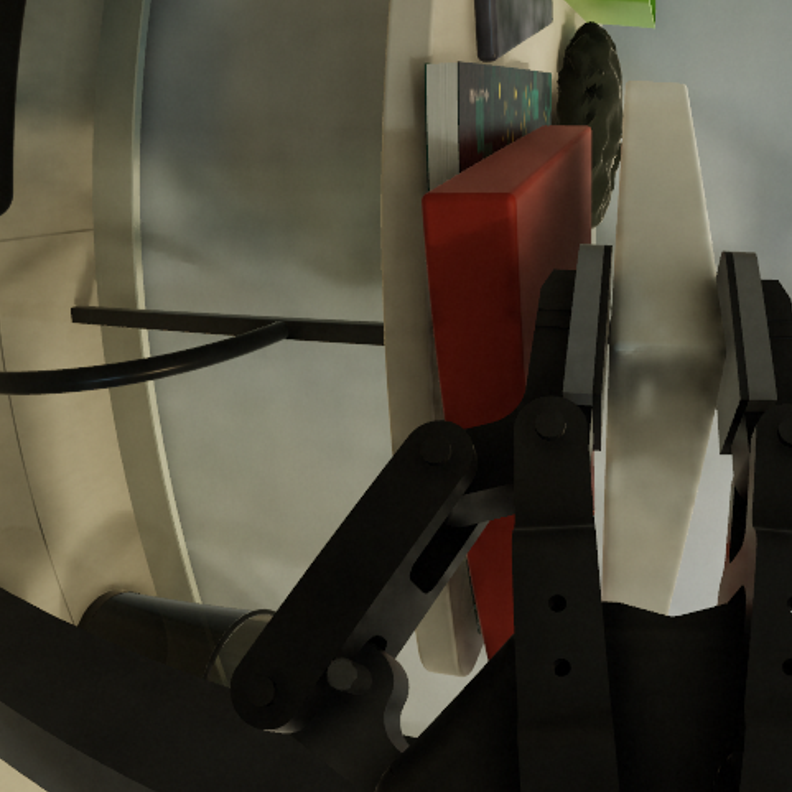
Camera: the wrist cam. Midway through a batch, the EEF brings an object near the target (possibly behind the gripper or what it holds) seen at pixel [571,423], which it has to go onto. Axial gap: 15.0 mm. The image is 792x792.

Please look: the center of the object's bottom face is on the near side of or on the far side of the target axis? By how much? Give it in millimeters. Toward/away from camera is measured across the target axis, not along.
Unclear from this view: somewhere between 12.0 mm to the near side and 8.0 mm to the far side. A closer look or another angle would help.
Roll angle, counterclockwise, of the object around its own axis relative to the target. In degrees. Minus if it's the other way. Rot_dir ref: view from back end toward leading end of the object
18
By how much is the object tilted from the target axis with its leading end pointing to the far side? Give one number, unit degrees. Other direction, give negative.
-4
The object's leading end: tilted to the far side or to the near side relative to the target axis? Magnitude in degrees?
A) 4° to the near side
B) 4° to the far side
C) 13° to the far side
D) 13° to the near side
A
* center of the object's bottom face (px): (609, 407)
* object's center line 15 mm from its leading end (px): (649, 409)
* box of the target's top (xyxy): [515, 125, 595, 732]
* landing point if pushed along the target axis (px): (570, 405)
